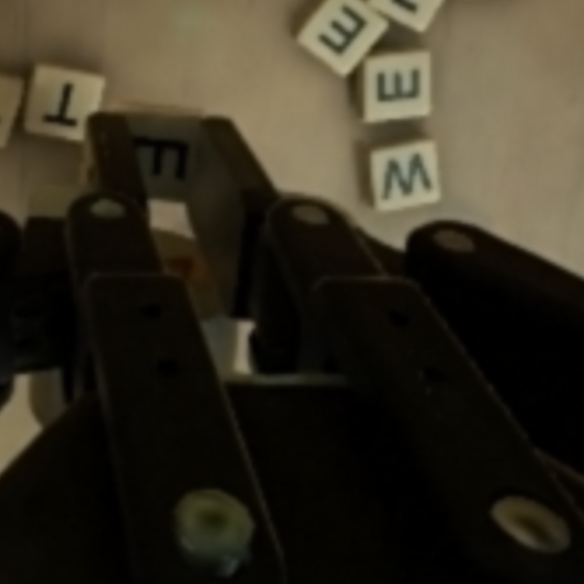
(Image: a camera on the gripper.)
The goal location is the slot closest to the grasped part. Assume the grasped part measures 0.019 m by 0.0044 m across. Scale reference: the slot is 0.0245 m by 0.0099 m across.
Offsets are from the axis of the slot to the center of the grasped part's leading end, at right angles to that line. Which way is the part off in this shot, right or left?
It's off to the right.
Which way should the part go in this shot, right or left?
It should go left.
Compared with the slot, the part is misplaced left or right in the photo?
Right
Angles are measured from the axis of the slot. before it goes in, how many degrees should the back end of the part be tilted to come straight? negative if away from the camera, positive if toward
-4°
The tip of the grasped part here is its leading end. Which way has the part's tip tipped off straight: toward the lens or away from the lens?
Away from the lens, by 4°.
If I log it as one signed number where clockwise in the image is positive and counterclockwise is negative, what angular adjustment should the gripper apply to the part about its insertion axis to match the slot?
-12°
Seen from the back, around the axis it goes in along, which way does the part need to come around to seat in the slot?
Counterclockwise
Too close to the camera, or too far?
Too far.
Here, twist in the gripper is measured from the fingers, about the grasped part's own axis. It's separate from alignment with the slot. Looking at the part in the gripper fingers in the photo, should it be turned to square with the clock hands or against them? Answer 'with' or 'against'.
against
